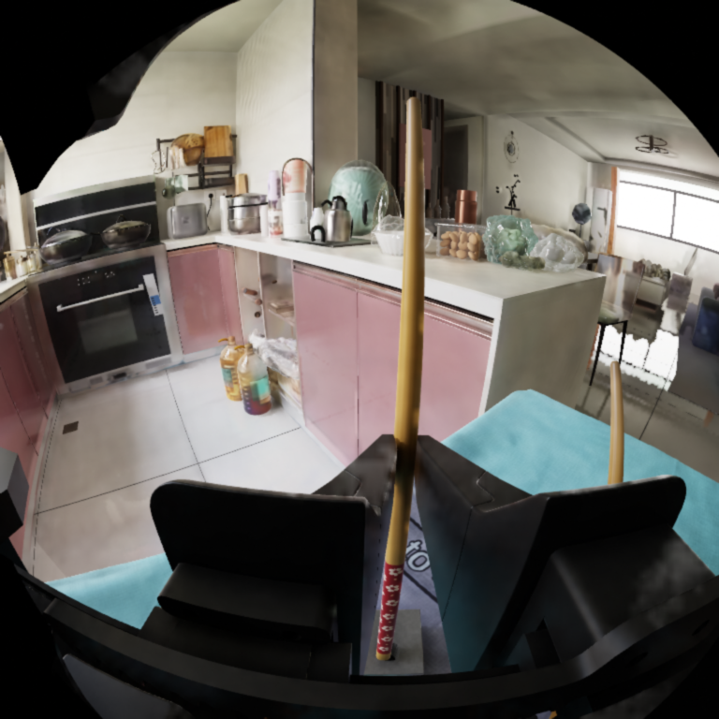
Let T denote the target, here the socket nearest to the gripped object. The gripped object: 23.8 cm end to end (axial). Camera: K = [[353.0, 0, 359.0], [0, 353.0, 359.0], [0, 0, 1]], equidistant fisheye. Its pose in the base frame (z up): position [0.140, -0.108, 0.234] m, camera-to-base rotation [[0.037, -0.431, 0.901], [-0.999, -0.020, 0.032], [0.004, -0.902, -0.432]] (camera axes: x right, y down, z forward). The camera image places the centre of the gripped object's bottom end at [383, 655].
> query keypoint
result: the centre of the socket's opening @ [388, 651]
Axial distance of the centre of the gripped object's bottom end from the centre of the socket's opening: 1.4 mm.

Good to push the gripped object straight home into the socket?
Not yet. Tilt the gripped object's rear end 2 deg right and 11 deg to the near side, pivoting on its lower end. Shift the gripped object 2.3 mm right and 3.5 mm to the far side. Then slide it straight in.

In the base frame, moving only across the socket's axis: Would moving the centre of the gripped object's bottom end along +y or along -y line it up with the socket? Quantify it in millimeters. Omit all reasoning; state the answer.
2.9 mm -y

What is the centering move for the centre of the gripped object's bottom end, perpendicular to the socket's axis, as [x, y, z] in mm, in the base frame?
[3.0, -2.9, 0.0]

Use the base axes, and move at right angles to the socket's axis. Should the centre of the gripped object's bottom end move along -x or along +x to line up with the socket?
+x

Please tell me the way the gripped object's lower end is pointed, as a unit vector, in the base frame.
[-0.19, 0.00, -0.98]

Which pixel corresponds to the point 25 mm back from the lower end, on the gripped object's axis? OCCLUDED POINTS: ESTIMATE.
[386, 634]

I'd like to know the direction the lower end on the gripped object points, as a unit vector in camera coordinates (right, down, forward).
[-0.01, 0.97, 0.25]

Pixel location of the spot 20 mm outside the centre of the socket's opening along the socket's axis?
[391, 640]

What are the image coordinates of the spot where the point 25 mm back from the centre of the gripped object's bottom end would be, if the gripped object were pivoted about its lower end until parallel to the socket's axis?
[386, 642]

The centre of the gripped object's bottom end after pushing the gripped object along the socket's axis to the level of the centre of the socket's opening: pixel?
[383, 656]
